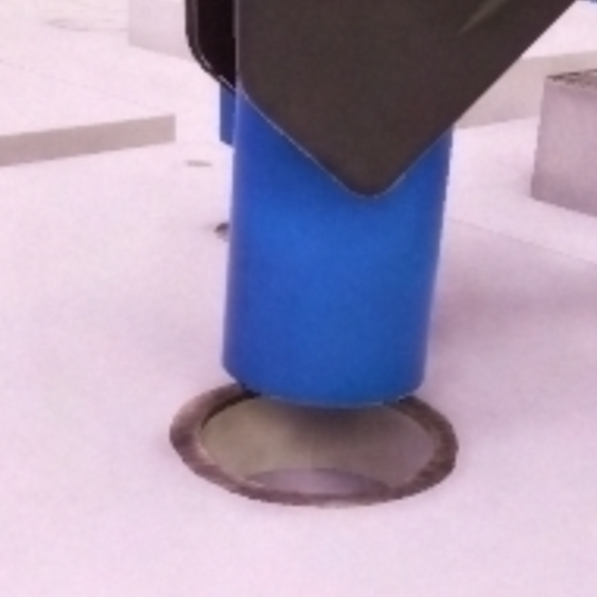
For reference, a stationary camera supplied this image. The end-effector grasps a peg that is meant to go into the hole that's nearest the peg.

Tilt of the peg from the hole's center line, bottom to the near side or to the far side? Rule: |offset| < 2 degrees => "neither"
near side
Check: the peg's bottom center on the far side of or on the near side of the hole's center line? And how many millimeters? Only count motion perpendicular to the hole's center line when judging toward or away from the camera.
5.2 mm to the far side
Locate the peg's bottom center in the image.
(323, 370)
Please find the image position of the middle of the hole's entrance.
(318, 434)
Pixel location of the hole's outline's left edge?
(198, 427)
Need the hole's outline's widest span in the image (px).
236
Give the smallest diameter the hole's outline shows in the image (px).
109
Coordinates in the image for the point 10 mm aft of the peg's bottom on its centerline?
(335, 248)
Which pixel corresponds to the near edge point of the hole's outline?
(314, 494)
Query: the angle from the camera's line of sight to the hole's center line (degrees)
62.6
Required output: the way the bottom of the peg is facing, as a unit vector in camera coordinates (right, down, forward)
[-0.12, 0.94, 0.31]
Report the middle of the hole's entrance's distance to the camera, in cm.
8.8 cm
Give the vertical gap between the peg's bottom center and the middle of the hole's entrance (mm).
2.9
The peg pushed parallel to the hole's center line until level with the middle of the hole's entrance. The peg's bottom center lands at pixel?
(321, 403)
